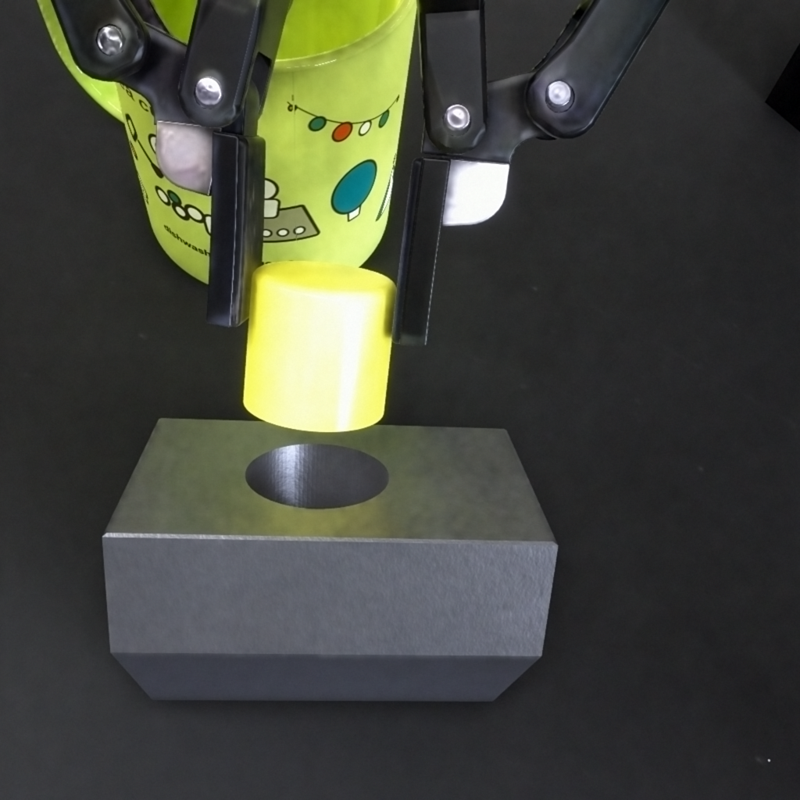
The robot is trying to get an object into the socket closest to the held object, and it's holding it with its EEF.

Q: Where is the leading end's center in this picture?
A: [314, 405]

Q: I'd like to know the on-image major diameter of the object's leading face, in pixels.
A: 140 px

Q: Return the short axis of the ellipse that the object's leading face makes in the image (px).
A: 48 px

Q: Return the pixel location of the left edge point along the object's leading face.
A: [243, 400]

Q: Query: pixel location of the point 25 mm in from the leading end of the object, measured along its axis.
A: [324, 294]

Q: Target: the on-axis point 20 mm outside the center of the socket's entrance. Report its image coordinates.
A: [320, 391]

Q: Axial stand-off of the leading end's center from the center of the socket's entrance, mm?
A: 16 mm

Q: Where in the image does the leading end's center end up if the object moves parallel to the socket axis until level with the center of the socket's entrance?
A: [312, 471]

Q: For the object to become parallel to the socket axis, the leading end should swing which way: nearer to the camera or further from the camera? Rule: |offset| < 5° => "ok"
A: ok

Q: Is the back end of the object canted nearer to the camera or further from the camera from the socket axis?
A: Further

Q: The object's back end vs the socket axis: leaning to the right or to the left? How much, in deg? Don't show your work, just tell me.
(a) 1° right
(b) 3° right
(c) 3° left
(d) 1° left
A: b

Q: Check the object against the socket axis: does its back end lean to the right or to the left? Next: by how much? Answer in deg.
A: Right, 3°

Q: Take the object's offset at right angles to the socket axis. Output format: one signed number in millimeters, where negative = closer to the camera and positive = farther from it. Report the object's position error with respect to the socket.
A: 1

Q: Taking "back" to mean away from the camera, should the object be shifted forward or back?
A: forward
